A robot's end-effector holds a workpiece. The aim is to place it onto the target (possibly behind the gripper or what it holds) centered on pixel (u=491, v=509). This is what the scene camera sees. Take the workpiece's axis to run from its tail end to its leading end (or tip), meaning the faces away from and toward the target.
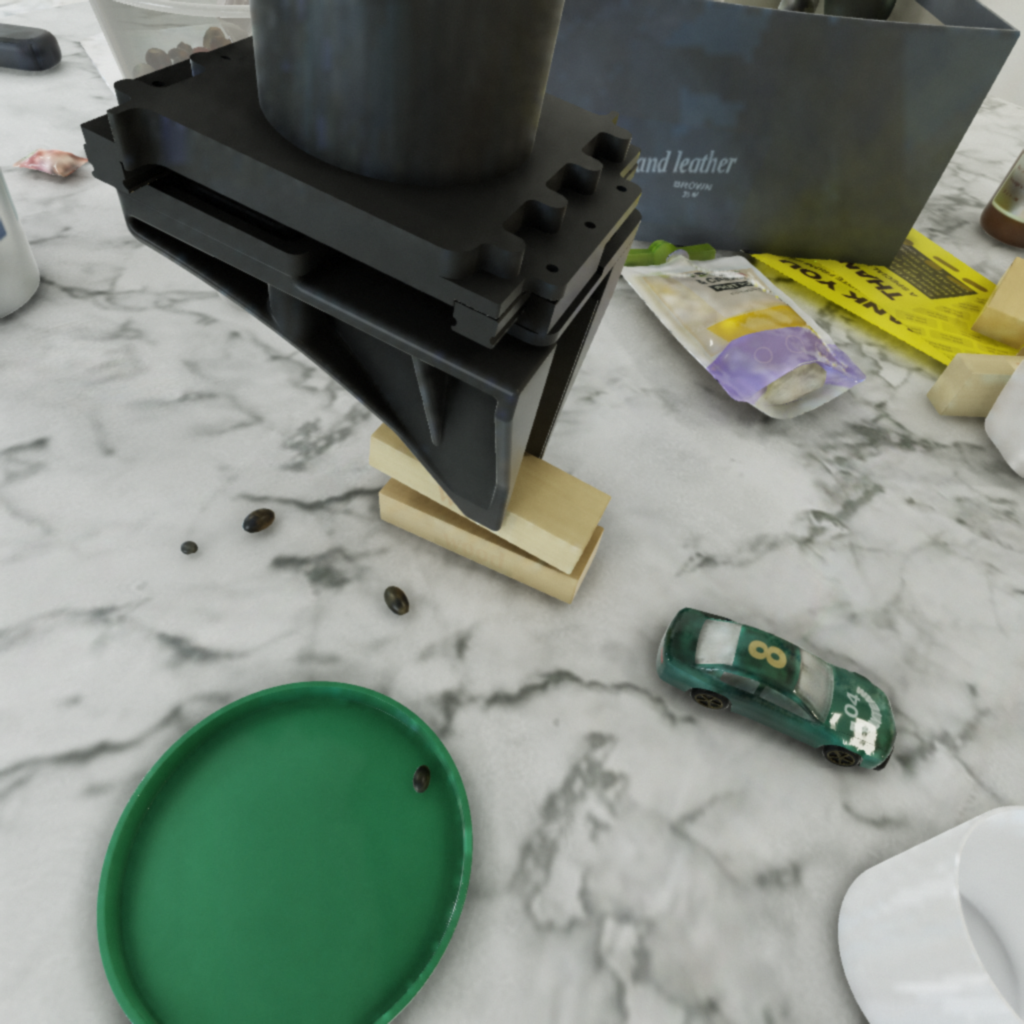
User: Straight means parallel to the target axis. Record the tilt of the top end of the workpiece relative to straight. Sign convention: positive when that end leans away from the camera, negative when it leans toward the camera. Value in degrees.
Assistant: -4°
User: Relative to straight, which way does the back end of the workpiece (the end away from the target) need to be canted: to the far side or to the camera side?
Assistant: Far side
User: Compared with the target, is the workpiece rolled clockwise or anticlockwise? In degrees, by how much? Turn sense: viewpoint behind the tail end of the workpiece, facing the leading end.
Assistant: 0 degrees
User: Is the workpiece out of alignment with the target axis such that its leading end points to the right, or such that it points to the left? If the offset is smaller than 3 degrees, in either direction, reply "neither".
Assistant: Left
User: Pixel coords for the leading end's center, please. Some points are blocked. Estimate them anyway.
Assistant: [484, 493]
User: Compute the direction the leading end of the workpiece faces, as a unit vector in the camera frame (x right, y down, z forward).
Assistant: [-0.21, 0.56, 0.80]
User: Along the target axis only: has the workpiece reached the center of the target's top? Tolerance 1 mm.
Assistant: No
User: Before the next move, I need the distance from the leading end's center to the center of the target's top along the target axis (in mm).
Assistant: 8 mm
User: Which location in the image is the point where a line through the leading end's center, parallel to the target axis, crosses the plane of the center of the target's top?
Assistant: [483, 509]
